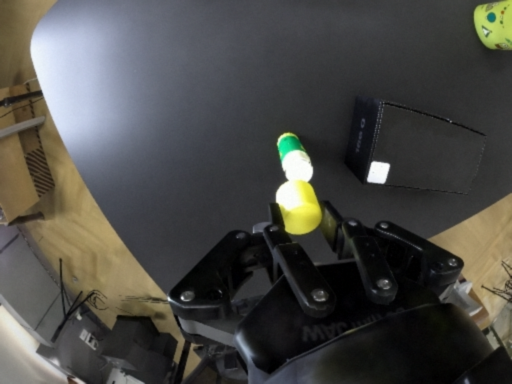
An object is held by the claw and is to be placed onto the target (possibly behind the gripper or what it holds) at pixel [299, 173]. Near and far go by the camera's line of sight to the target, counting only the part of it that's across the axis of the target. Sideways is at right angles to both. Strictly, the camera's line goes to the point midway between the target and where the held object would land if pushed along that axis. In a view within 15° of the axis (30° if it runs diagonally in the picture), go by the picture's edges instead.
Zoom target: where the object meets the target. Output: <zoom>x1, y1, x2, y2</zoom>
<zoom>240, 110, 350, 220</zoom>
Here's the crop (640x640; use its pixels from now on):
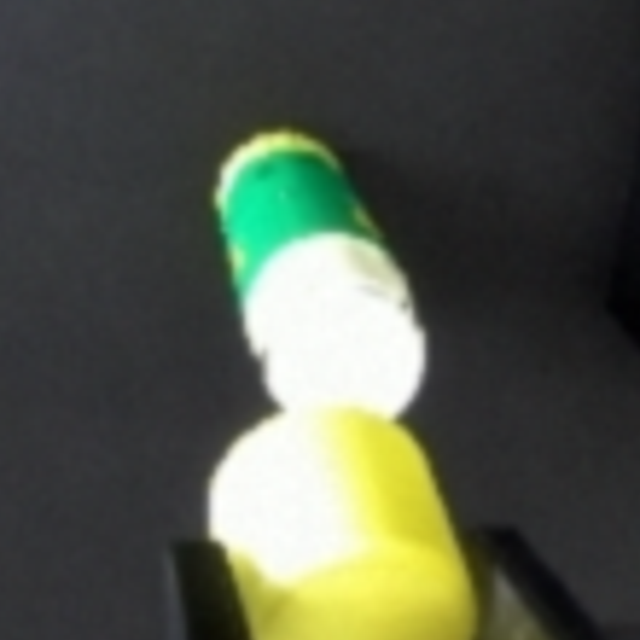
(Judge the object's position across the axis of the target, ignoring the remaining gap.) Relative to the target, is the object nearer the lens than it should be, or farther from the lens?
Farther
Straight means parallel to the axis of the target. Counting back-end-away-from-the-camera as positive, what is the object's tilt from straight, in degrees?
10 degrees
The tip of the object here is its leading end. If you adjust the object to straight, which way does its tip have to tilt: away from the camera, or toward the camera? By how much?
Away from the camera, 10 degrees
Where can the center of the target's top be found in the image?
(348, 366)
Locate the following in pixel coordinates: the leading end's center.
(320, 498)
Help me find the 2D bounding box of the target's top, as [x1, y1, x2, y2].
[270, 292, 425, 437]
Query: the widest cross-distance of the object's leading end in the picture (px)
223 px
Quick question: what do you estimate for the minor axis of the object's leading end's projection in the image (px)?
175 px
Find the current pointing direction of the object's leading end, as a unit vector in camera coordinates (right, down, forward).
[-0.03, -0.59, 0.81]
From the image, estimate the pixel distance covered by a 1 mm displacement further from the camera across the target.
5.8
